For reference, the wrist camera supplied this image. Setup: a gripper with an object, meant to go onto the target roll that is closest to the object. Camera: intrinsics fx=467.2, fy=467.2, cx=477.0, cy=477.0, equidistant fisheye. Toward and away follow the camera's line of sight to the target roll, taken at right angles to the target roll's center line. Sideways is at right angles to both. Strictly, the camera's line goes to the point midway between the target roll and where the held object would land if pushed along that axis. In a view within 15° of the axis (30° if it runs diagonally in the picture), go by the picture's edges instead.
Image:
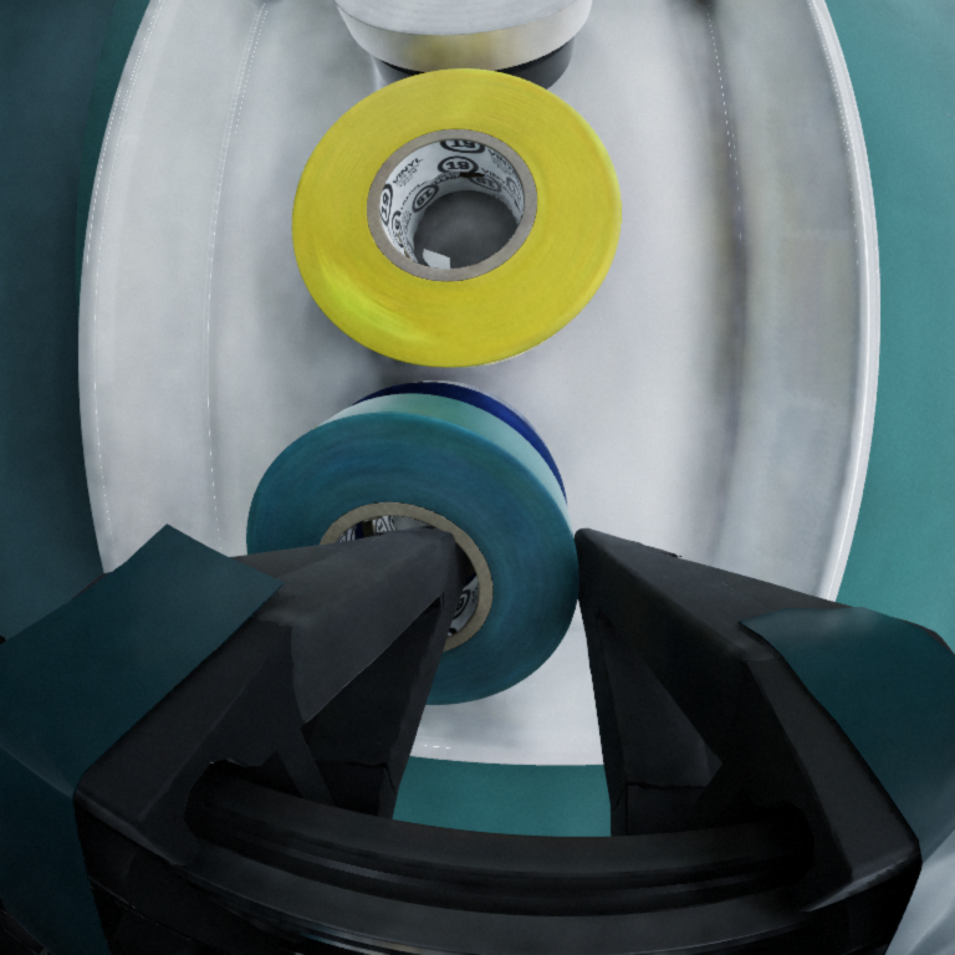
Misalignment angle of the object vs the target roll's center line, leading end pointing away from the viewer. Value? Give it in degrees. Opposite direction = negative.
-8

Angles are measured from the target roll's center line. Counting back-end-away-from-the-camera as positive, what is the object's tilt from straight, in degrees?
8 degrees

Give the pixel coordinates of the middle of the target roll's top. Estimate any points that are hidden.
(427, 523)

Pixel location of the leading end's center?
(418, 543)

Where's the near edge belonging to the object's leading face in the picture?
(488, 412)

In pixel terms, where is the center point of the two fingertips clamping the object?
(523, 554)

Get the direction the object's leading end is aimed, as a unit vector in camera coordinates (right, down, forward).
[0.09, -0.35, 0.93]

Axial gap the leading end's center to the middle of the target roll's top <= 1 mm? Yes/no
no

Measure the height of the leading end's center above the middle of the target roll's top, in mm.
15

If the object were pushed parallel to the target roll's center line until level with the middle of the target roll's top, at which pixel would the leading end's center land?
(428, 524)
